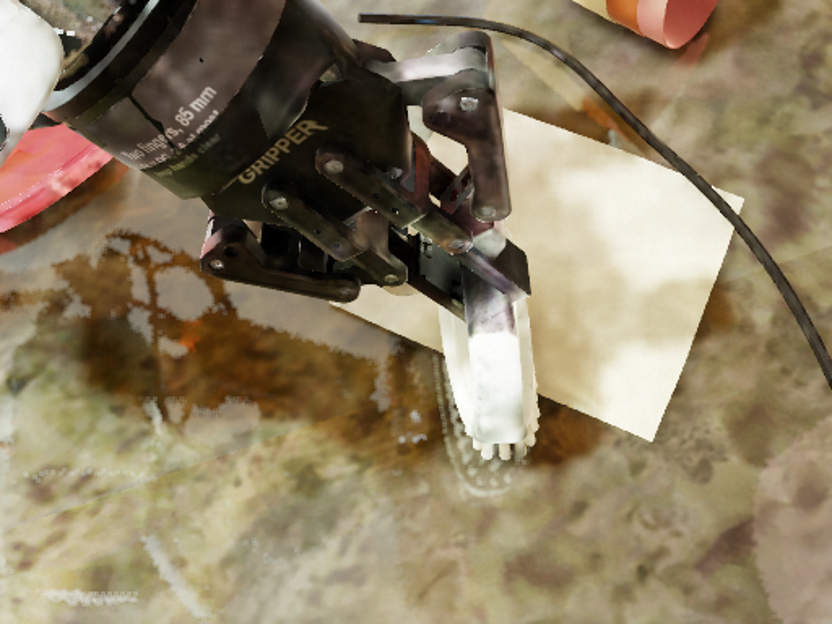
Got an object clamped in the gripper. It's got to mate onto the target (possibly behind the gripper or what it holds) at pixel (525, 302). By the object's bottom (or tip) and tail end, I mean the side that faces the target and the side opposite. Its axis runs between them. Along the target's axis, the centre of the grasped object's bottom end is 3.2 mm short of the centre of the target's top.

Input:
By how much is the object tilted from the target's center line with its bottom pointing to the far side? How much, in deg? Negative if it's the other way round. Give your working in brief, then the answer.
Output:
If it were straight, the object would be seen about 29° from end-on
It's seen about 29° from end-on
Its tail end leans 29 - 29 = 0°
Answer: 0

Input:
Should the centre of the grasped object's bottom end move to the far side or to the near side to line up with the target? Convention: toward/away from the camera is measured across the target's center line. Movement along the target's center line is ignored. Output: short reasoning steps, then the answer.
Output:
Bottom at [489, 352], target at [525, 302]
Gap along the axis ≈ 3.2 mm
Pushed straight on, it lands at [489, 356]
Its miss has a component of 58.2 px to the near side
Scale that way ≈ 1.91 px/mm
Offset = 58.2 / 1.91 = 30.5 mm
Answer: Far side

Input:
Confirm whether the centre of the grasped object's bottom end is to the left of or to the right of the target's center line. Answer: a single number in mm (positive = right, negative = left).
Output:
-12.6
